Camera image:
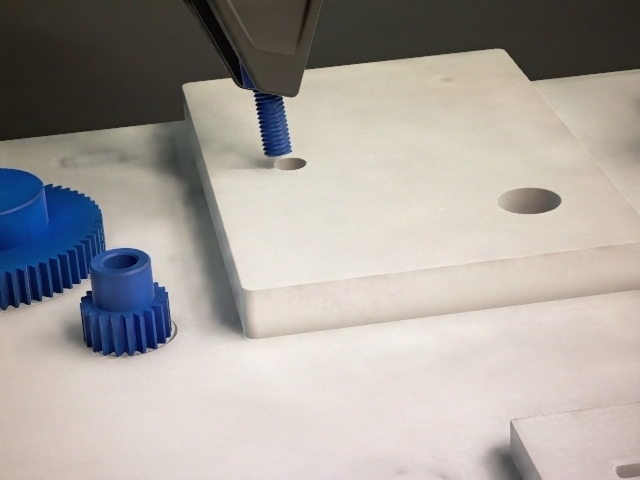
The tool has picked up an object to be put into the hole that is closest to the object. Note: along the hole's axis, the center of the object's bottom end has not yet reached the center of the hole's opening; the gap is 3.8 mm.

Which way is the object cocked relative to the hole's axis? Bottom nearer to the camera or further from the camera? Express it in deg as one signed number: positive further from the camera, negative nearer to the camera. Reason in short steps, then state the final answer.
If it were straight, the object would be seen about 68° from end-on
It's seen about 78° from end-on
Its top leans 78 - 68 = 10° further from the camera, so its bottom points nearer to the camera
Answer: -10
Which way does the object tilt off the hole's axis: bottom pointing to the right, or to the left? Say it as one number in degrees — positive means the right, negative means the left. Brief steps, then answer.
Bottom at (278, 153)
10 mm back along its center line: (272, 118)
If it were straight, that would be at (275, 120)
The difference has a component of 3.5 px to the left
At about 3.59 px/mm, that's 3.5 / 3.59 = 1.0 mm
Its top leans asin(1.0 / 10) = 6° that way, so its bottom points to the right
Answer: +6
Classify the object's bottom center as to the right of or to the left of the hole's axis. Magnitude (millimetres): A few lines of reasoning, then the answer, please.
Bottom at (278, 153), hole at (290, 163)
Gap along the axis ≈ 3.8 mm
Pushed straight in, it lands at (279, 165)
Its miss has a component of 11.1 px to the left
Scale that way ≈ 3.55 px/mm
Offset = 11.1 / 3.55 = 3.1 mm
Answer: left, 3.1 mm
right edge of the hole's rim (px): (306, 162)
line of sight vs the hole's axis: 67°
